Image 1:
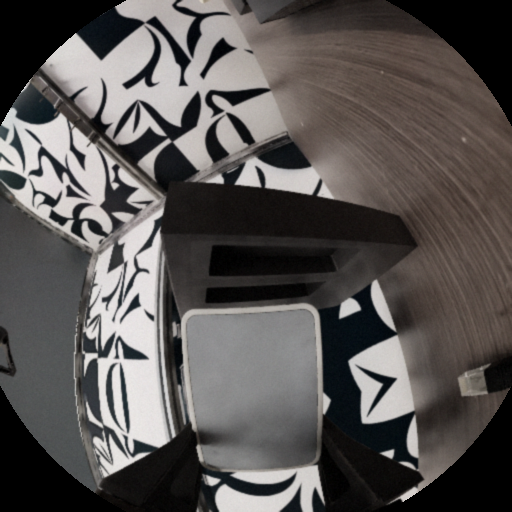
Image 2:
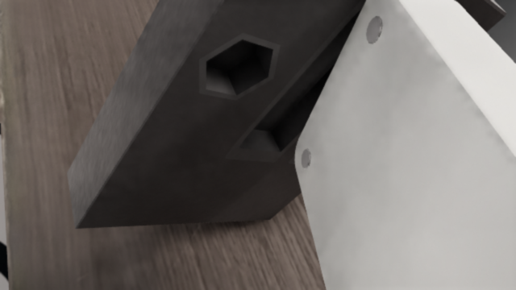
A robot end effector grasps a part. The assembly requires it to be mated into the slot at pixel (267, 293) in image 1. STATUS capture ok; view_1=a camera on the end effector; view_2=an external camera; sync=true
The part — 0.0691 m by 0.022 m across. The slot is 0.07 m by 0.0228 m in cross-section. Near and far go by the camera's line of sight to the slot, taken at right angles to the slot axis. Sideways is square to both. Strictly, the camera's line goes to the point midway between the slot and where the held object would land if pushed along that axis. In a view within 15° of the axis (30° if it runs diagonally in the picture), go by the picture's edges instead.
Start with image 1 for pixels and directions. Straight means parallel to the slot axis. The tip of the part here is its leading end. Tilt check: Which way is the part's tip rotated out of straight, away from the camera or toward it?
The tip is rotated 15° toward the camera.
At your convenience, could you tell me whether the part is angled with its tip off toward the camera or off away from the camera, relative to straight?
Toward
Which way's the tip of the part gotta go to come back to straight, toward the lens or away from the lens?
Away
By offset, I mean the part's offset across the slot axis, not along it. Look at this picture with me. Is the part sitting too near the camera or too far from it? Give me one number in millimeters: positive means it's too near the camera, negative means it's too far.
+6.1 mm
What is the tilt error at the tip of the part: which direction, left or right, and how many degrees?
Right, 7°
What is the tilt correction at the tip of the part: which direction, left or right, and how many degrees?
Left, 7°
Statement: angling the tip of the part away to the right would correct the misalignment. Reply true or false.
false
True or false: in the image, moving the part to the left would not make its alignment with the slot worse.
False
